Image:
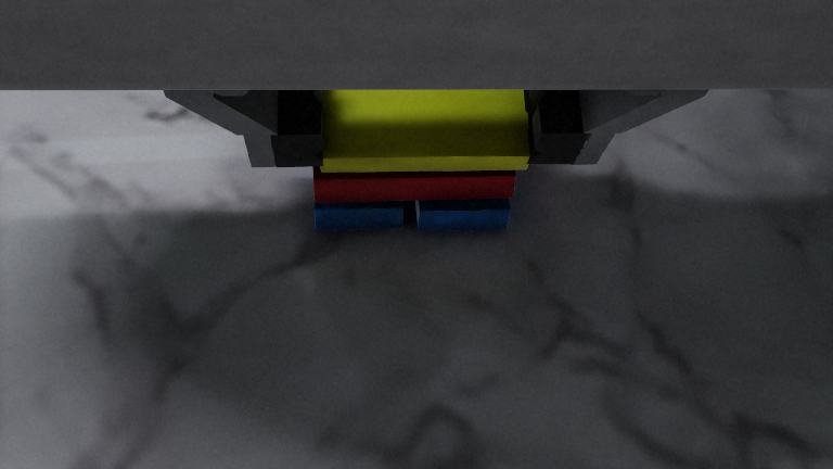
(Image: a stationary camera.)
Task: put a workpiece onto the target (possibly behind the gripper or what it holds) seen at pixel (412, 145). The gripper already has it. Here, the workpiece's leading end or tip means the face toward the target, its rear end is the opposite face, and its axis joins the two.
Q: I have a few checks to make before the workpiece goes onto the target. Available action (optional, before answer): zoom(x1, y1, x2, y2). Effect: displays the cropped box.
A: zoom(240, 0, 660, 420)
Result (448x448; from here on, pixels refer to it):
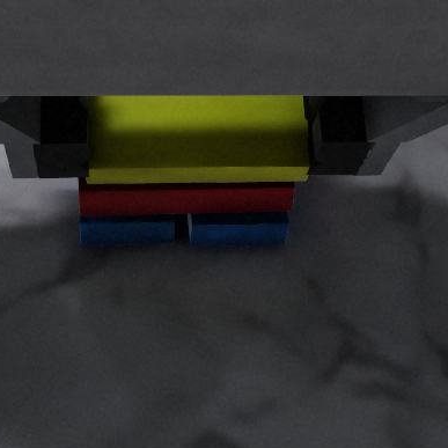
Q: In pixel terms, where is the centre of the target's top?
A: x=184, y=155
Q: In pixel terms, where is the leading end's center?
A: x=195, y=139
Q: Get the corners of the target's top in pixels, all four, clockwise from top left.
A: x=76, y=123, x=283, y=120, x=298, y=188, x=77, y=192
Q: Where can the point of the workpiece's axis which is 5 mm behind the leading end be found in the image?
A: x=197, y=126
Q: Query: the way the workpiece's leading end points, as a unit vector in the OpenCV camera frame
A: [-0.07, 0.36, 0.93]
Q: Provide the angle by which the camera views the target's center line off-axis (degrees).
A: 46 degrees
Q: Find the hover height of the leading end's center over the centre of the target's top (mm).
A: 5 mm
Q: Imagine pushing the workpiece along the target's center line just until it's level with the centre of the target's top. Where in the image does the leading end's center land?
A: x=193, y=157
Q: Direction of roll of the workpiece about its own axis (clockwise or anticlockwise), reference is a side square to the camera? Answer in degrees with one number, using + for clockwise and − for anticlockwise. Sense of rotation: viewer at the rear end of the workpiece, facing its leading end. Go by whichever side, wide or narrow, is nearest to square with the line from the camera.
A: -11
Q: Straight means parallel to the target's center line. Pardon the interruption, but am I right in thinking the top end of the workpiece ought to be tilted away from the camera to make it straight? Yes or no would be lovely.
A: Yes
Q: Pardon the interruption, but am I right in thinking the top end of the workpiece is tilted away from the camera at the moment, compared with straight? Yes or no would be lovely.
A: No
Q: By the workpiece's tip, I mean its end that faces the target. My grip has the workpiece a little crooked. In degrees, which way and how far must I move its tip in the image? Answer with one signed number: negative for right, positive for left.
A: -2°
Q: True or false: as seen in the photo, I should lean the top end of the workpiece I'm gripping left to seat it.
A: True
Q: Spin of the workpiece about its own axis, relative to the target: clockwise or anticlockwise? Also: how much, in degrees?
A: Clockwise, 1 degree
